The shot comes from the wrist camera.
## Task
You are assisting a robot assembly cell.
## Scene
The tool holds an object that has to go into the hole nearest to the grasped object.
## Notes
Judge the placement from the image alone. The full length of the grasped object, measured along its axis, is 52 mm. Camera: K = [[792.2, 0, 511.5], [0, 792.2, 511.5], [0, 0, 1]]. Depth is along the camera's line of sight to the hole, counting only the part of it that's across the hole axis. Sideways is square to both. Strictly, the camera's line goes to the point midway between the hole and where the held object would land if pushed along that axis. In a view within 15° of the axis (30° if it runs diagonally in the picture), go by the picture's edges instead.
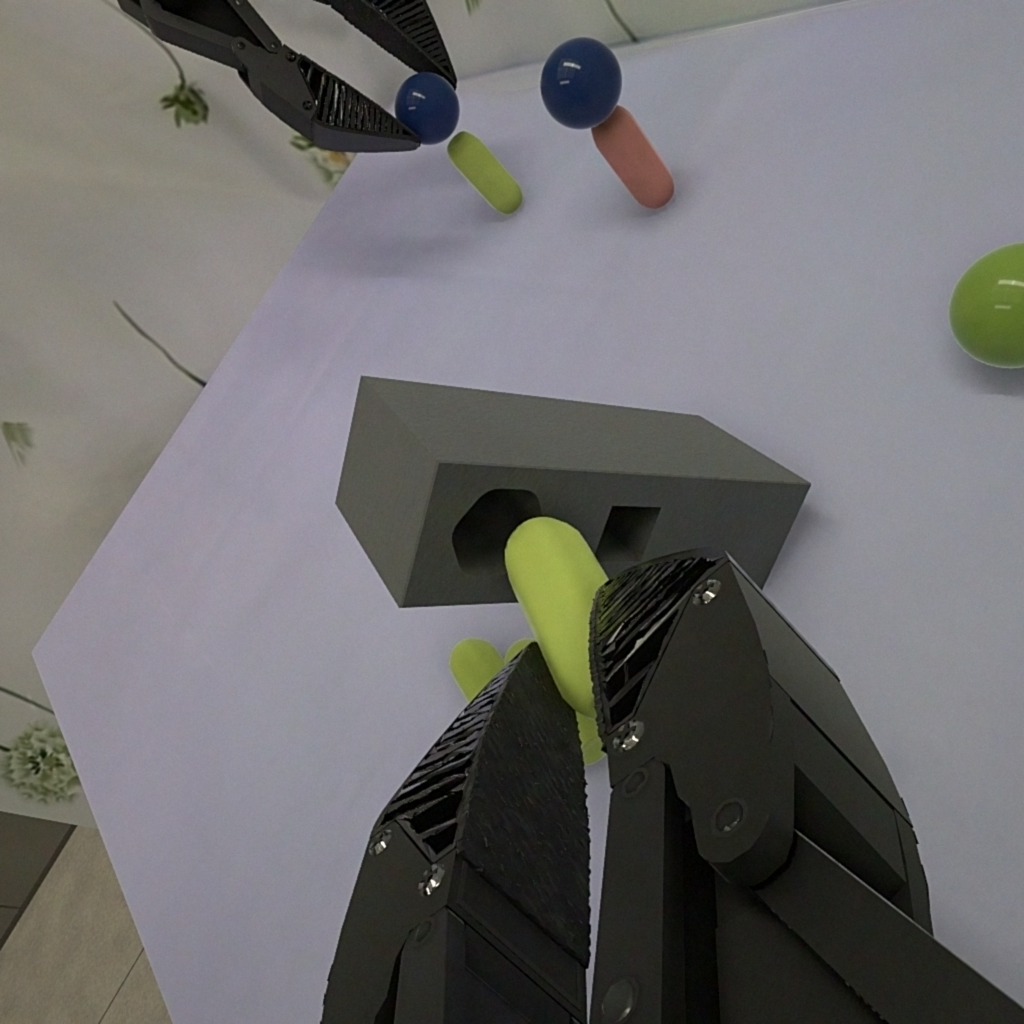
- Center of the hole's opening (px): [499, 533]
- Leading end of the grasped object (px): [534, 538]
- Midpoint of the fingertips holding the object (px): [584, 627]
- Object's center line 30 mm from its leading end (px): [578, 622]
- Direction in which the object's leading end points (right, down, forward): [-0.29, -0.58, 0.76]
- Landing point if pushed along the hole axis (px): [528, 532]
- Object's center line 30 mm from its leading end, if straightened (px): [600, 607]
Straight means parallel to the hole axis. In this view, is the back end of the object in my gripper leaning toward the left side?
Yes
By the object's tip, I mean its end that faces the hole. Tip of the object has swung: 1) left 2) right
2
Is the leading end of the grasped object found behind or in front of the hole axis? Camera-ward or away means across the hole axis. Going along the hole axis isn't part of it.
Behind
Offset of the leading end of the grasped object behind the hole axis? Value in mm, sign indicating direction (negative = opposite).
+6.4
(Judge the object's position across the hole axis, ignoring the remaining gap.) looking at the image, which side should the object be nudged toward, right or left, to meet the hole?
left
